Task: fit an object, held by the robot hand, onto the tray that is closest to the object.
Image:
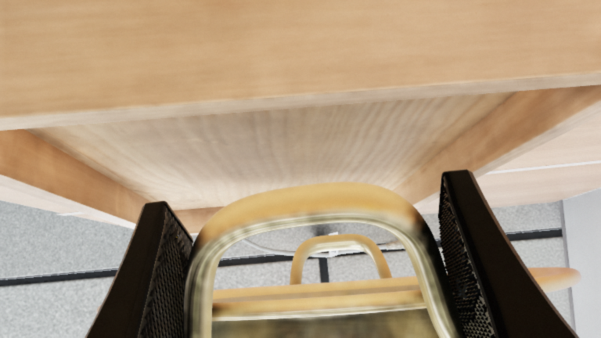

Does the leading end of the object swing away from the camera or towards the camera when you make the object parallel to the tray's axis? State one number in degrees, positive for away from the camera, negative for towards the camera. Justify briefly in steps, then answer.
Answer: If it were straight, the object would be seen about 85° from end-on
It's seen about 85° from end-on
Its back end leans 85 - 85 = 0°
Answer: 0
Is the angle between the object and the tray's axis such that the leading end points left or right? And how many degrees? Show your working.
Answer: Leading end at (327, 220)
30 mm back along its center line: (333, 299)
If it were straight, that would be at (334, 299)
The difference has a component of 0.8 px left
At about 2.65 px/mm, that's 0.8 / 2.65 = 0.3 mm
Its back end leans asin(0.3 / 30) = 1° that way, so its leading end points right
Answer: Right, 1°
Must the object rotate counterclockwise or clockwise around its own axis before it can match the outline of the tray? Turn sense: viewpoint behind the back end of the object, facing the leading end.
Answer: Clockwise
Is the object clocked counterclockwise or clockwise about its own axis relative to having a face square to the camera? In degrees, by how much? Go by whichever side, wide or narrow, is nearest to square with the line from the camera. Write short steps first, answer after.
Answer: Across its leading end, its midline runs from (288, 224) to (365, 217)
Square to the camera, that would run from (288, 223) to (365, 217)
So it's rolled about 2° counterclockwise
Answer: Counterclockwise, 2°
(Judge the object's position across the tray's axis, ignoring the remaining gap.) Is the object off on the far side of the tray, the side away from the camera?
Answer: No
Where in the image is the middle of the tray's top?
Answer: (281, 198)
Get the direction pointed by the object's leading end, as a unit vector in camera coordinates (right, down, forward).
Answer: [-0.08, -0.98, 0.18]
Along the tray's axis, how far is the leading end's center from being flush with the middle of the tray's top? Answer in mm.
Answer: 11.9 mm
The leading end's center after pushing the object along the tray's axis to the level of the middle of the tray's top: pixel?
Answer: (324, 190)
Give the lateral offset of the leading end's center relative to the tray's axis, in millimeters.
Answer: 20.8 mm
